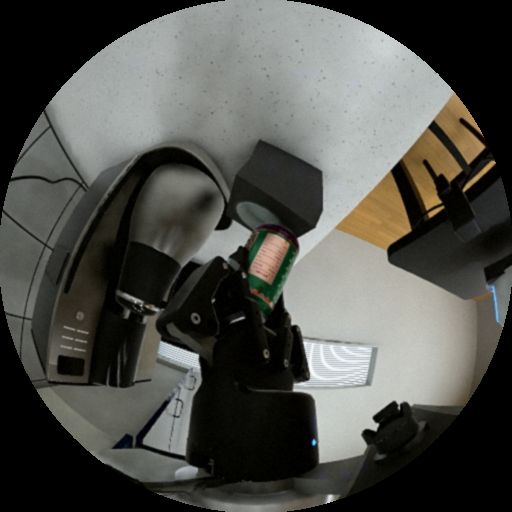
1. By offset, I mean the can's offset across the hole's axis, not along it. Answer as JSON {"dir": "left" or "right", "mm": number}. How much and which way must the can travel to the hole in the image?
{"dir": "left", "mm": 31}
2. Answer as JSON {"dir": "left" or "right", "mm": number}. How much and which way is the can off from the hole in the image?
{"dir": "right", "mm": 31}
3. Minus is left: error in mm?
31 mm
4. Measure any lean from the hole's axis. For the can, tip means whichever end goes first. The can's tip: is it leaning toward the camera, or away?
away
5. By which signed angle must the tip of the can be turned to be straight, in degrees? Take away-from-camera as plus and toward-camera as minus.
-14°
